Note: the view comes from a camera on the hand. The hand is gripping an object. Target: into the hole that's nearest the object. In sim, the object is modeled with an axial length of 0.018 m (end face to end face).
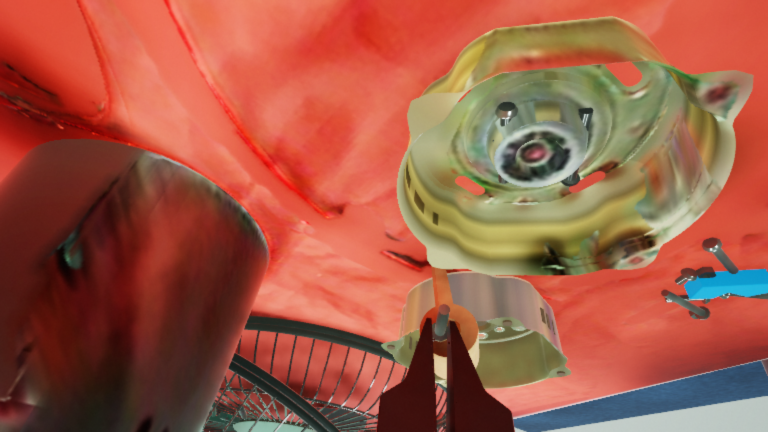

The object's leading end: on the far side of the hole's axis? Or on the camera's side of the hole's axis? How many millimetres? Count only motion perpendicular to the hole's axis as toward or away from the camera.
3 mm to the camera's side
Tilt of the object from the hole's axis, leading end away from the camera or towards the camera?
Away
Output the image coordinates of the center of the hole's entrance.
(448, 329)
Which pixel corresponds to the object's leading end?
(439, 334)
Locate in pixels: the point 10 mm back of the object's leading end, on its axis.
(441, 320)
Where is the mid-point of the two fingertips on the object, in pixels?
(440, 321)
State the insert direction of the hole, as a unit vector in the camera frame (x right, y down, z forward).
[0.18, 0.65, 0.73]
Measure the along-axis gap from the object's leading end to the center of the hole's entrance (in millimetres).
4
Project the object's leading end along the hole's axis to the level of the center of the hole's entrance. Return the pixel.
(440, 339)
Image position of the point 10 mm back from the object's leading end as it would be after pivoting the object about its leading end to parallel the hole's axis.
(436, 319)
